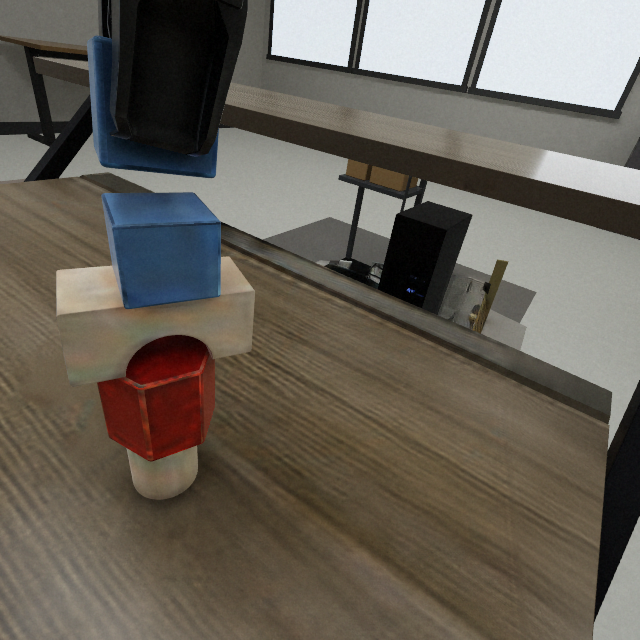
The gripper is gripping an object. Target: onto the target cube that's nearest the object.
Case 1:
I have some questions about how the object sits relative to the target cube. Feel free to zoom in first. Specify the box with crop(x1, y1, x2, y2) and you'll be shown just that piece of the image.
crop(30, 60, 280, 310)
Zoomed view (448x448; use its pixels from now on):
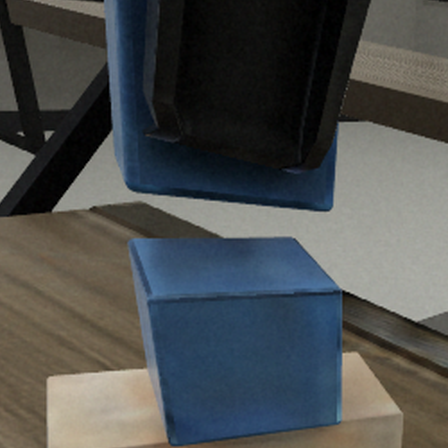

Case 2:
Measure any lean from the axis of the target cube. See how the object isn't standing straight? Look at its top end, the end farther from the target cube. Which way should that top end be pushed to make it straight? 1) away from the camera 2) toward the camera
2
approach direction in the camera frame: [-0.14, 0.83, 0.54]
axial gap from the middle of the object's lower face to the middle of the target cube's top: 11.2 mm

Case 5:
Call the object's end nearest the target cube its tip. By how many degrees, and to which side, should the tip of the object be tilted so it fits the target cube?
5° to the right

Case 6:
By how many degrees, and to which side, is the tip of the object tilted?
5° to the left
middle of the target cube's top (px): (232, 262)
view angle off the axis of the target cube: 71°
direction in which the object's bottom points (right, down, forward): [-0.19, 0.87, 0.45]
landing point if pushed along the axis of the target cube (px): (227, 251)
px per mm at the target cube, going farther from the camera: 1.9

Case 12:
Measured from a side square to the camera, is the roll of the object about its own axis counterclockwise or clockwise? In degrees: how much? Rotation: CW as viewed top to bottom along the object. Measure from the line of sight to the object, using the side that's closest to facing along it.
8° counterclockwise
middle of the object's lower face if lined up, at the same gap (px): (226, 195)
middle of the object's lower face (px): (222, 186)

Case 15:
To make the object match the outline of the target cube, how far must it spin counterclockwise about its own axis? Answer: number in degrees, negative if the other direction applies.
2

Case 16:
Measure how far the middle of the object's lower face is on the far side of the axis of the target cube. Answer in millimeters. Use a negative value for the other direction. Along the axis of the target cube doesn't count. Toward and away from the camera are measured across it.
5.7

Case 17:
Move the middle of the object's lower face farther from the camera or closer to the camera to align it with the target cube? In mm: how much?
5.7 mm closer
